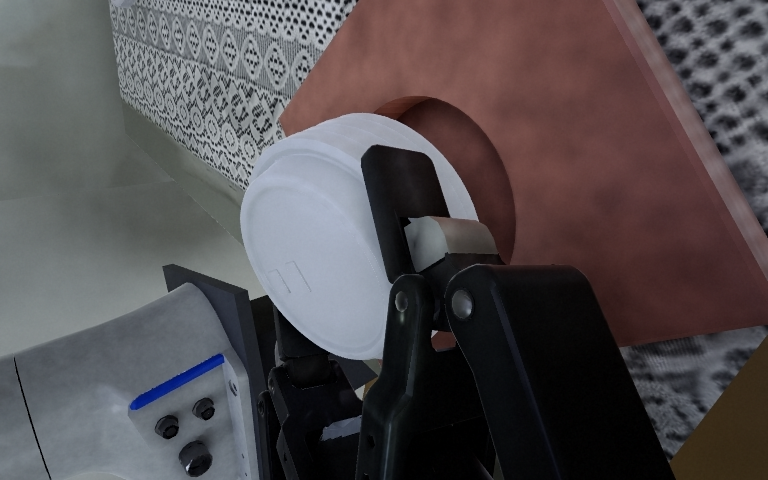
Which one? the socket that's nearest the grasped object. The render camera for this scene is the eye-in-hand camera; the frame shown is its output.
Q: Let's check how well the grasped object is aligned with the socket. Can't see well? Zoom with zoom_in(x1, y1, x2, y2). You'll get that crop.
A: zoom_in(170, 10, 550, 390)
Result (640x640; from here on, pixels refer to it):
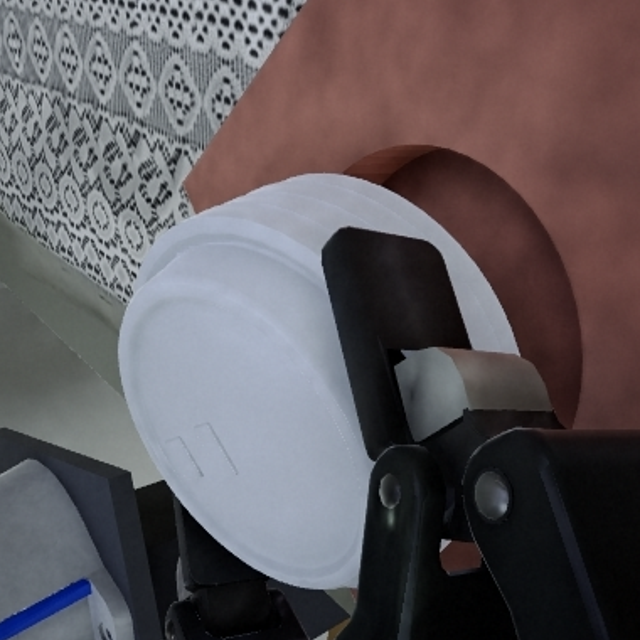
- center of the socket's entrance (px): [409, 343]
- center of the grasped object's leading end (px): [356, 358]
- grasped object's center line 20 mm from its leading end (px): [299, 401]
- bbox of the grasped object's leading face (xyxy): [224, 172, 526, 511]
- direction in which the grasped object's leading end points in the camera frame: [0.58, -0.46, 0.67]
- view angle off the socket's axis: 44°
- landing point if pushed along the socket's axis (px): [389, 350]
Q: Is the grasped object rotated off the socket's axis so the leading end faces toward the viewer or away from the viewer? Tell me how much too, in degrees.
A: 3° away
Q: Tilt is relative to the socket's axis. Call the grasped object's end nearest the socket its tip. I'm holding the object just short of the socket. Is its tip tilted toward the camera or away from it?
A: Away from the camera.
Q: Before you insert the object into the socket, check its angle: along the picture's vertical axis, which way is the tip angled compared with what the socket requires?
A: Up
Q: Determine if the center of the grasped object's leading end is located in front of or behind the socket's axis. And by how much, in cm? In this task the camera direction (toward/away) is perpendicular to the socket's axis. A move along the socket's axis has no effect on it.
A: 0.67 cm behind
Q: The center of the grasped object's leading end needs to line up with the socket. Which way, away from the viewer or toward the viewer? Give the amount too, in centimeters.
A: 0.67 cm toward
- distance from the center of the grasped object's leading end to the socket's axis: 0.67 cm
